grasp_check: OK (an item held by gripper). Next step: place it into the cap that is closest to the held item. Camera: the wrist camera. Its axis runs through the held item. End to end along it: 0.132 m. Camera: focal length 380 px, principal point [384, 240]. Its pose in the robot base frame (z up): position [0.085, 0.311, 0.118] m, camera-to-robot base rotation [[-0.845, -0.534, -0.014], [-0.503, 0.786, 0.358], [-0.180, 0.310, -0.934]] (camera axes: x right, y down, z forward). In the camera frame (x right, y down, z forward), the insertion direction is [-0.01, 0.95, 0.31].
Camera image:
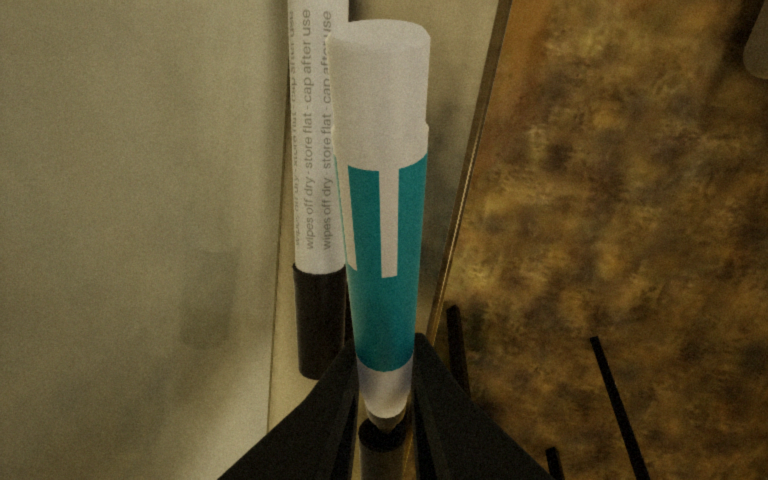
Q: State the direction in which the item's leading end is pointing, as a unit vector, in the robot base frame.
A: [-0.42, 0.82, -0.40]
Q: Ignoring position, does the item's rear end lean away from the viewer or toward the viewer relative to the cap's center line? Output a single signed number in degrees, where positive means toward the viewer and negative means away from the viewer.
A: 24
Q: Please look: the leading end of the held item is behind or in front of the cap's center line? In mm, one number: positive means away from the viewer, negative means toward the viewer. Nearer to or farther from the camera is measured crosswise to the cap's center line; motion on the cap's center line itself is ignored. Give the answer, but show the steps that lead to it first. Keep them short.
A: Leading end at [386, 430], cap at [382, 432]
Gap along the axis ≈ 1.2 mm
Pushed straight in, it lands at [386, 433]
Its miss has a component of 1.1 px toward the viewer
Scale that way ≈ 2.16 px/mm
Offset = 1.1 / 2.16 = 0.5 mm
So: -0.5
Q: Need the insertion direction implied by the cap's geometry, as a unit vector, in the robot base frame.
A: [-0.50, 0.86, 0.00]
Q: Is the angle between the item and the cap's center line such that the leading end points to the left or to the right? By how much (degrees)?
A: right, 1 degree
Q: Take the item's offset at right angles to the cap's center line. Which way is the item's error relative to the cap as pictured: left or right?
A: Right
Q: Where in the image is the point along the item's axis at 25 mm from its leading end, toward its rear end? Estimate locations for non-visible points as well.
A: [385, 399]
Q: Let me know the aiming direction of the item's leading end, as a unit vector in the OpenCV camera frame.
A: [0.01, 0.74, 0.67]
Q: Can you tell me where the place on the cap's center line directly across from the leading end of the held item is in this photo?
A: [382, 429]
